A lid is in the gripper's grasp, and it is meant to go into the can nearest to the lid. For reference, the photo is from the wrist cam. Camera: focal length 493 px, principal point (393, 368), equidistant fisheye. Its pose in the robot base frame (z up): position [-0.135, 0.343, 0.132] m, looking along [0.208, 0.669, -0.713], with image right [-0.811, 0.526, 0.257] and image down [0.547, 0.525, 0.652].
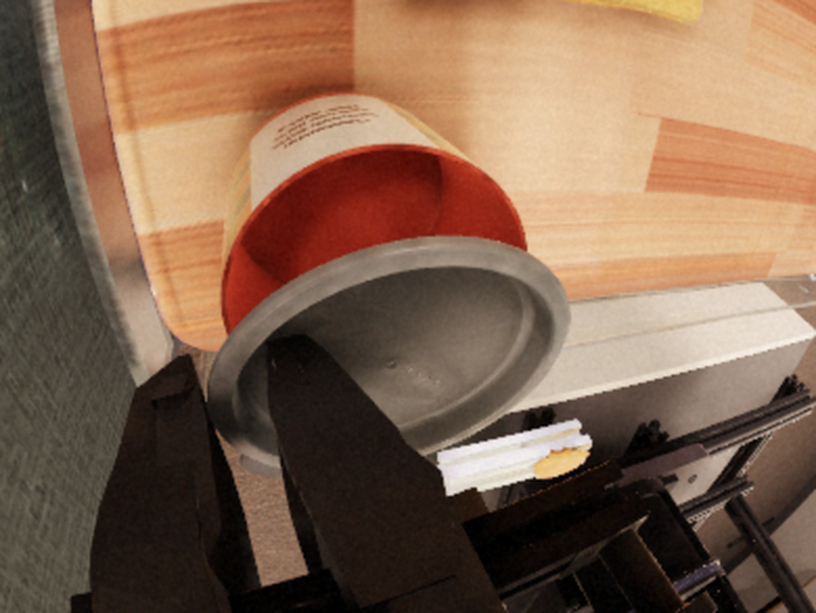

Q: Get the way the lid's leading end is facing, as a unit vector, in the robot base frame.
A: [-0.11, -0.20, -0.97]
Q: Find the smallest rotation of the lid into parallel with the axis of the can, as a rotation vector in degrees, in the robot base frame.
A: [12, -6, 0]
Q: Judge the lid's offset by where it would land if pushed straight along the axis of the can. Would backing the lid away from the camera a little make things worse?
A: Yes
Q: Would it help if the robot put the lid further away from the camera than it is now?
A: No
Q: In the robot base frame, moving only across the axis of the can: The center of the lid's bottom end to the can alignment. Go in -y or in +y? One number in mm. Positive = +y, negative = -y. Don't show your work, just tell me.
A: -2.5
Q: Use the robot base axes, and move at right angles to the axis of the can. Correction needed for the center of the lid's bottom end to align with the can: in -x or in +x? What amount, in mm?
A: -x, 4.1 mm
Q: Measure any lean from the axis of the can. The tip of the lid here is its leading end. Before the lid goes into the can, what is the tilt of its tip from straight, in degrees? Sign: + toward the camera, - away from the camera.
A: +13.0°
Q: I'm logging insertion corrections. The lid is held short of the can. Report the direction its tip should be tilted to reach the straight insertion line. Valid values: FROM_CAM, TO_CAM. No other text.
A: FROM_CAM
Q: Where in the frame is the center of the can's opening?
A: (383, 299)
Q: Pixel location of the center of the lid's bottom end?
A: (390, 359)
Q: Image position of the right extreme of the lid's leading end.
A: (530, 308)
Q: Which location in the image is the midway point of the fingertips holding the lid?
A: (238, 397)
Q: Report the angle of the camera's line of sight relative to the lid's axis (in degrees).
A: 56.6°
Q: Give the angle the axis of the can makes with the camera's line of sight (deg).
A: 36.8°
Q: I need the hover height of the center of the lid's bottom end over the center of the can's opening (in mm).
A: 12.9 mm
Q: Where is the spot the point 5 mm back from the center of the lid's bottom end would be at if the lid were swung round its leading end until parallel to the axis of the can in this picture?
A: (397, 378)
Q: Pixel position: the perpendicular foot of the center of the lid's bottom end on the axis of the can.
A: (401, 339)
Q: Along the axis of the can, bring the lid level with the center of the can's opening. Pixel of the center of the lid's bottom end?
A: (374, 319)
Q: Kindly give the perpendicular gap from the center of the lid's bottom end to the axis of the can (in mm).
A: 4.8 mm
